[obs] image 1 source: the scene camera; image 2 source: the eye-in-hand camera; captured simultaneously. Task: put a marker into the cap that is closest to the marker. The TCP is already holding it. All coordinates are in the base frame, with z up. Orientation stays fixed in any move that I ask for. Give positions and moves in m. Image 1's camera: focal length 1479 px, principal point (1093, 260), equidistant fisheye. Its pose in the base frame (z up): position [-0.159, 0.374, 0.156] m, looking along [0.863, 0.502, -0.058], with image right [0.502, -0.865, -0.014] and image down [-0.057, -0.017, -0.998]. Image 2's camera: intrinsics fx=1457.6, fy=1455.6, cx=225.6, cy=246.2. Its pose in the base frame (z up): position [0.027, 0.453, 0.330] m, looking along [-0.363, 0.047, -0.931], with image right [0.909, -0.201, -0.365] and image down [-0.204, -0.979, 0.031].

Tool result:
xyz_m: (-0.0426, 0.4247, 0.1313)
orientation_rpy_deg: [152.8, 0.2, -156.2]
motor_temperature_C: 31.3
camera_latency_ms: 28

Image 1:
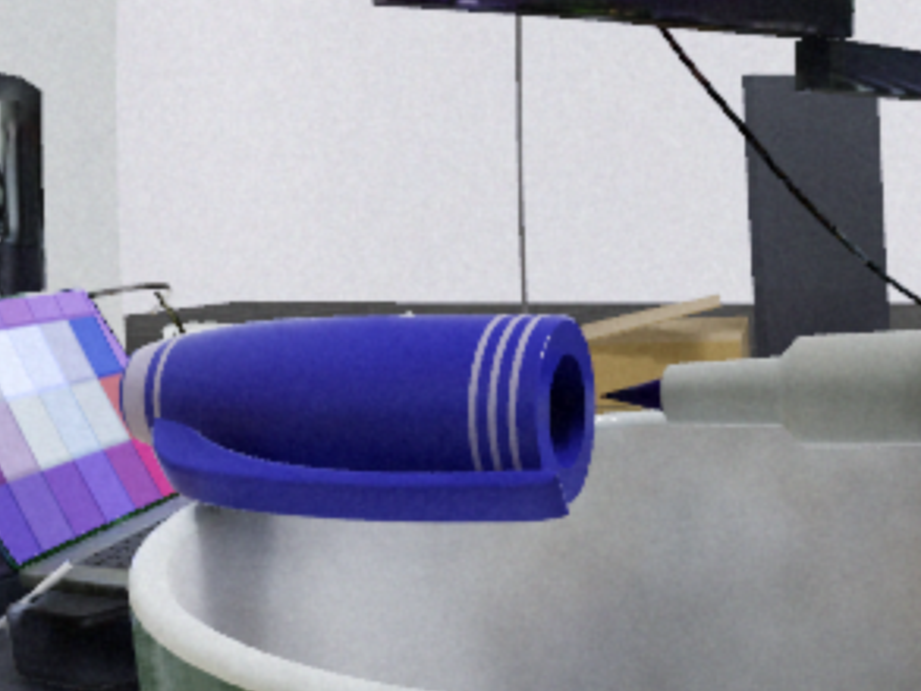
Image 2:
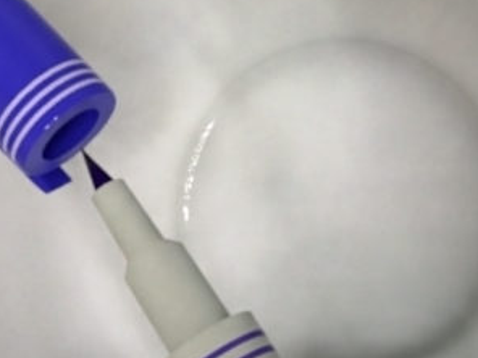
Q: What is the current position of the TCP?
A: (-0.0426, 0.4247, 0.1313)

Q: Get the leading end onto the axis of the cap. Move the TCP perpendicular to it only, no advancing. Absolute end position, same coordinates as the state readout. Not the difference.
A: (-0.0429, 0.4246, 0.1298)
